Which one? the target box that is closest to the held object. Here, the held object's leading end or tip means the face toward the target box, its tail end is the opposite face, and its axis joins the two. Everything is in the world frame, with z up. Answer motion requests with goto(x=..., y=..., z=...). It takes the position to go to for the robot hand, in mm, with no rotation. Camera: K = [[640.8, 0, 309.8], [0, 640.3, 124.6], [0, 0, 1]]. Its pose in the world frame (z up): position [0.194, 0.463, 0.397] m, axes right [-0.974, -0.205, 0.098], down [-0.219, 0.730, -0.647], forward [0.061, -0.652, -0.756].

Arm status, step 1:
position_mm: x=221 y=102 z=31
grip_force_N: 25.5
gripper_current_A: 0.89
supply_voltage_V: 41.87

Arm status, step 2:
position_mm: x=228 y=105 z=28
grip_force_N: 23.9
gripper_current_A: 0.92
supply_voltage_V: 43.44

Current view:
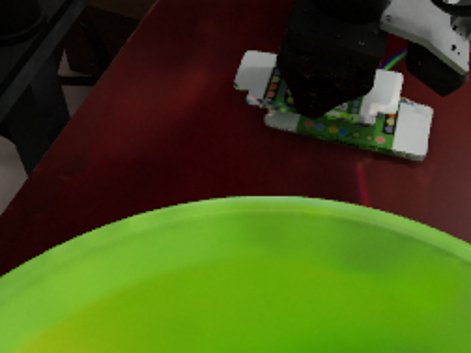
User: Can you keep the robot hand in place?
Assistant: goto(x=228, y=105, z=28)

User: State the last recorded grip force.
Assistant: 23.9 N

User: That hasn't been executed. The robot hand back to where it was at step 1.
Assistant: goto(x=221, y=102, z=31)
